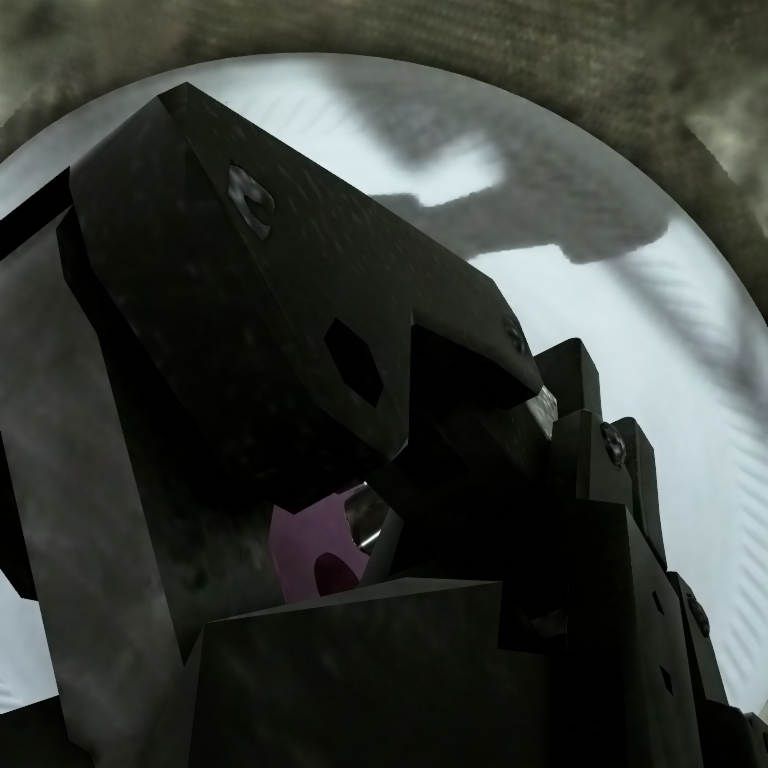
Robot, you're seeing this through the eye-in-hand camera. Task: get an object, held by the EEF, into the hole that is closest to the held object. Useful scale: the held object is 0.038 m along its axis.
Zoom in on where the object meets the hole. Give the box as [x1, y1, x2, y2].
[190, 420, 440, 670]
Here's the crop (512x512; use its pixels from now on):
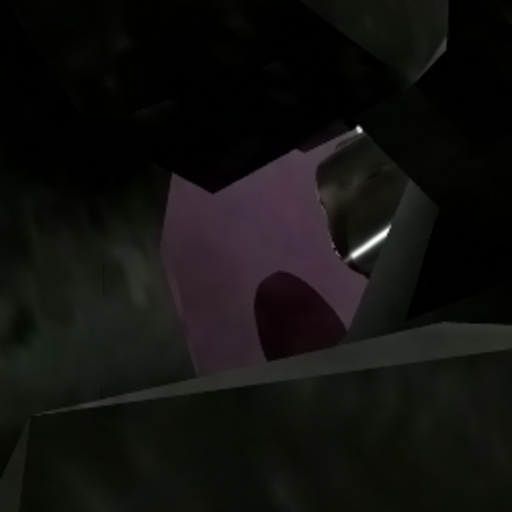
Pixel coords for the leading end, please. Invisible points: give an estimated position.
[365, 220]
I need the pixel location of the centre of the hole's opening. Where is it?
[313, 354]
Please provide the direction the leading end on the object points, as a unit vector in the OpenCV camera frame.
[-0.80, 0.46, 0.40]
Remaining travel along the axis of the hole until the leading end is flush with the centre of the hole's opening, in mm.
11 mm
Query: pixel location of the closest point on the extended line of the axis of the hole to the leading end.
[409, 297]
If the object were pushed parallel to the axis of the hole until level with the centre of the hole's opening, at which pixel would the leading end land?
[272, 277]
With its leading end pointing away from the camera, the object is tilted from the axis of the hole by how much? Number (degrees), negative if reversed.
6
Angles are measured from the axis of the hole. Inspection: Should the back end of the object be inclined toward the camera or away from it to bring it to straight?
The back end should be inclined 6° away from the camera.
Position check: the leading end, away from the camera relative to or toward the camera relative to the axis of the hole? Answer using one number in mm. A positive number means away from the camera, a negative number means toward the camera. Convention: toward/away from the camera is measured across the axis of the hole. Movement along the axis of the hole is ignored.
0
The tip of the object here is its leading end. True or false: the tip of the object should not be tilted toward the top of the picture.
True
